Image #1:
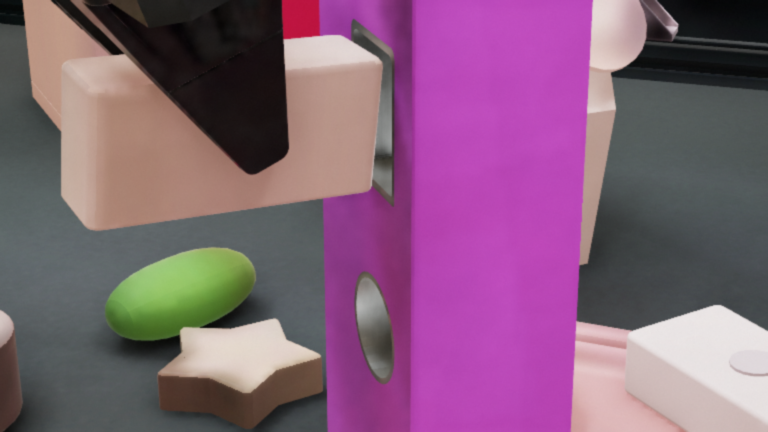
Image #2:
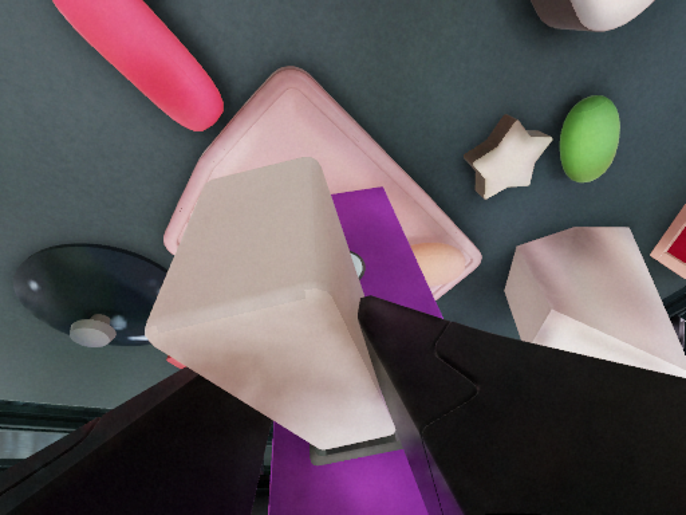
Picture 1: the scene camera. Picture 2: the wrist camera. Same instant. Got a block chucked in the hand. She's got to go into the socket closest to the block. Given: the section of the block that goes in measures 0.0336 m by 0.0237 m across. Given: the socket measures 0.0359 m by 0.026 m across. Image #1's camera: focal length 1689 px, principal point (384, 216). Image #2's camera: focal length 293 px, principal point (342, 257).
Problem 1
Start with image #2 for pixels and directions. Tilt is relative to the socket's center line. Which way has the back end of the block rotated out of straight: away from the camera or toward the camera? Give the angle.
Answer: Toward the camera, 4.5°

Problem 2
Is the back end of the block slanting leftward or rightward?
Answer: It slants leftward.

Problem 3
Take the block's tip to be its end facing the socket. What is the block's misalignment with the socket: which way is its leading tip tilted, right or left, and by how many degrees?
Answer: Right, 8.5 degrees

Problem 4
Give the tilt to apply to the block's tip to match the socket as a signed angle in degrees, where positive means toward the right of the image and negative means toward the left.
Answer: -8.5°

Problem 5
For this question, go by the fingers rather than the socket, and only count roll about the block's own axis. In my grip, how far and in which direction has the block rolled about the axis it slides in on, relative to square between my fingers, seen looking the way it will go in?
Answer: 2.7° clockwise

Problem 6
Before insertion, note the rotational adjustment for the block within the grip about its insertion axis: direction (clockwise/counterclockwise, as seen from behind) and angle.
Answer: Counterclockwise, 2.7°
